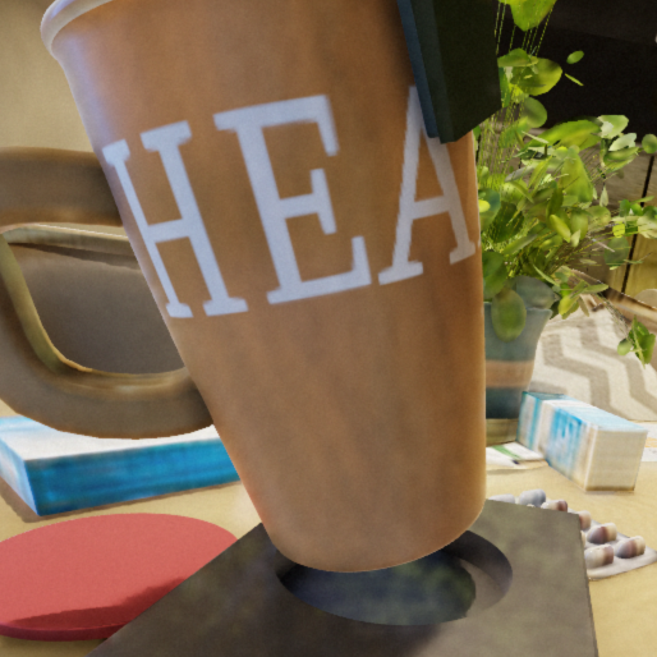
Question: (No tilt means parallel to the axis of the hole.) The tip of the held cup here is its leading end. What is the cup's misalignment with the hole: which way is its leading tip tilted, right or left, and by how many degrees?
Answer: Right, 14 degrees

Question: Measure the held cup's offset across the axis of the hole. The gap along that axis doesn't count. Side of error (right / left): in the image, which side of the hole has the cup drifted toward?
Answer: Left

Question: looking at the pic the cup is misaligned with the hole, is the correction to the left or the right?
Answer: to the right

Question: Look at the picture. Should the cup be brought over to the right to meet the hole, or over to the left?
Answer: right

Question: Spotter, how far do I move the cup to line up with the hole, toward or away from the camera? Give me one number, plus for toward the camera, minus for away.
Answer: +16.5 mm

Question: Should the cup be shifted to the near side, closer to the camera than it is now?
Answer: Yes

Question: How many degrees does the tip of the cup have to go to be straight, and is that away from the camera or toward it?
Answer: 8°, toward the camera

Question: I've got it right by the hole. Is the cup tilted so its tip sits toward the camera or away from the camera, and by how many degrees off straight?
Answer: Tip away from the camera, 8°
